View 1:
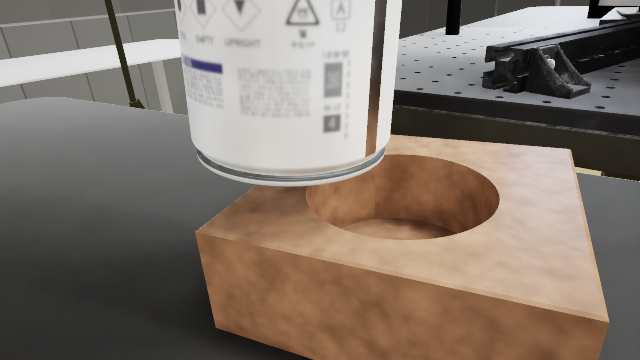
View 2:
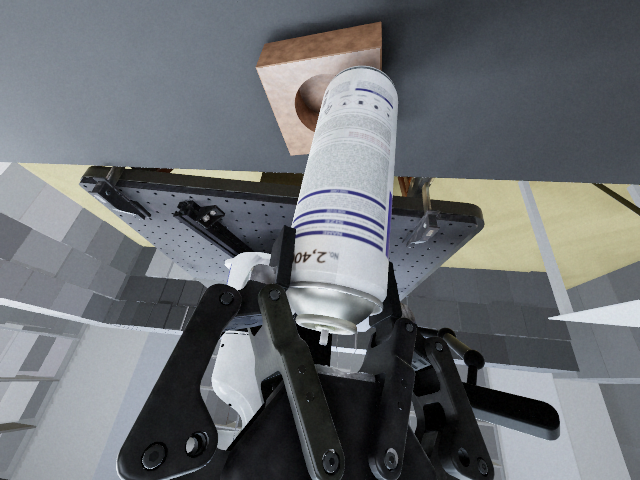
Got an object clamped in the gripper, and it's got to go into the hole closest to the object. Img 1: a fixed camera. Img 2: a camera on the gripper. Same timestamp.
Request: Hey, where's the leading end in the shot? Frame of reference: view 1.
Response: [292, 146]

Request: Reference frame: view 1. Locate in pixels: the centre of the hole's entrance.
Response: [398, 188]

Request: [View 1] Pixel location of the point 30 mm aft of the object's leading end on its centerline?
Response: [290, 48]

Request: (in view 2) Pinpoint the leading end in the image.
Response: [360, 101]

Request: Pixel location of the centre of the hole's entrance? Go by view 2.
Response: [327, 108]

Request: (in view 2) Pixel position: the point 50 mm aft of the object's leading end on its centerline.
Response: [353, 146]

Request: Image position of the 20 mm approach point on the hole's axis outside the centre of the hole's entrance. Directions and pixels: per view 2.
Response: [325, 122]

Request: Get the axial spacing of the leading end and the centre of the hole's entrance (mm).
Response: 16.2 mm

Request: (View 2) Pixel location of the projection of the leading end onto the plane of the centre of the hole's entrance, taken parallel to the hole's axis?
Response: [360, 89]

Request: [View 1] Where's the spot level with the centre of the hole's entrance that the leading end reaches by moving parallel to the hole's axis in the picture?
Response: [296, 192]
